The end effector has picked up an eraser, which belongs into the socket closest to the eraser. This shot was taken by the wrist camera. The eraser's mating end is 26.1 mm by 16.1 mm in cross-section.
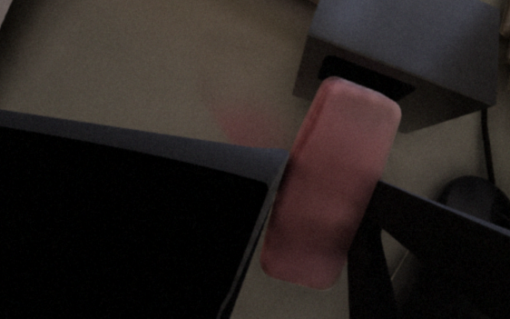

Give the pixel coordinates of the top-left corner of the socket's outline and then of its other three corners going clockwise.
[326, 52], [419, 88], [390, 105], [315, 78]
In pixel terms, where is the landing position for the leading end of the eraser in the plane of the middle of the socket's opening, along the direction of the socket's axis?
[366, 72]
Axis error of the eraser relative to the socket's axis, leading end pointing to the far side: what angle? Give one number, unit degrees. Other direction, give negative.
-28.5
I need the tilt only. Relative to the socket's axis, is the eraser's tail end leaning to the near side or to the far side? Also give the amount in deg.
28.5 degrees to the far side
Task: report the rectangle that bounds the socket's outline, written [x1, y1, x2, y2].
[315, 52, 419, 105]
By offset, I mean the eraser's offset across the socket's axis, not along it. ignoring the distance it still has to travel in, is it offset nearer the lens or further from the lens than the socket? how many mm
nearer the lens, 7 mm
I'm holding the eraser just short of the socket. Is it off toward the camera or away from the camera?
It's off toward the camera.
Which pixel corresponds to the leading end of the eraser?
[363, 87]
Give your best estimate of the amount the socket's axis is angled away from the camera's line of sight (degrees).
64.1
